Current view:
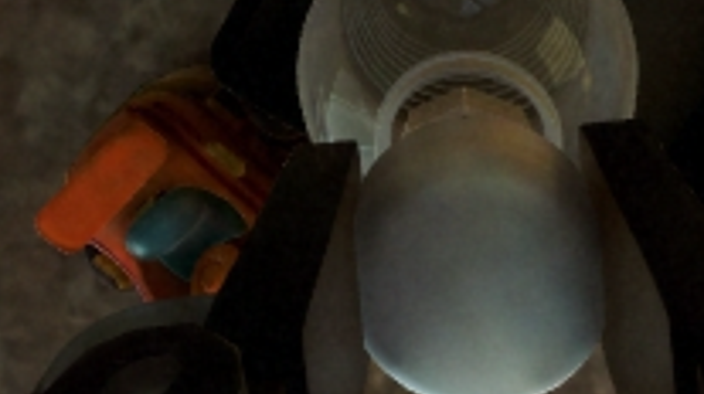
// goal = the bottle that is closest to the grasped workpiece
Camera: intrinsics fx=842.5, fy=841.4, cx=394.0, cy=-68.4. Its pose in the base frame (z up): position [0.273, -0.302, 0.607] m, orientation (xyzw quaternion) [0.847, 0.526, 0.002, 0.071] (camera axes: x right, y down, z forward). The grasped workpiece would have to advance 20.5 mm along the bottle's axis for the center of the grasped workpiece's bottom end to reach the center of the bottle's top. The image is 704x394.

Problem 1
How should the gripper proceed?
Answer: Move the grasped workpiece 0.003 m away from the camera. Then slide it straight on.
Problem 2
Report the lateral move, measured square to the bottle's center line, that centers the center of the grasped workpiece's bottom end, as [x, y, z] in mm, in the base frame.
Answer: [2.6, -1.5, 0.0]
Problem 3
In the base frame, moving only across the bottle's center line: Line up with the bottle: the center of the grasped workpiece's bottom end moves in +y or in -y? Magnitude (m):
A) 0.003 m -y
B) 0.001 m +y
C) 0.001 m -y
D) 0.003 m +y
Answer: C
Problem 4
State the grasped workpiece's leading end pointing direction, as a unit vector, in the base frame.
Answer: [0.01, -0.02, -1.00]
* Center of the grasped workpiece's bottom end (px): (473, 236)
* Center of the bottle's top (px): (468, 183)
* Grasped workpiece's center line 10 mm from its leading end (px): (477, 284)
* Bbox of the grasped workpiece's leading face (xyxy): [350, 116, 598, 352]
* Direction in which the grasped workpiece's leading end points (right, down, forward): [0.05, -0.11, 0.99]
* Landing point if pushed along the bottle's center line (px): (470, 161)
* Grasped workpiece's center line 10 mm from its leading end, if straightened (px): (475, 286)
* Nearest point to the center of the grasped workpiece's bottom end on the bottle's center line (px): (472, 262)
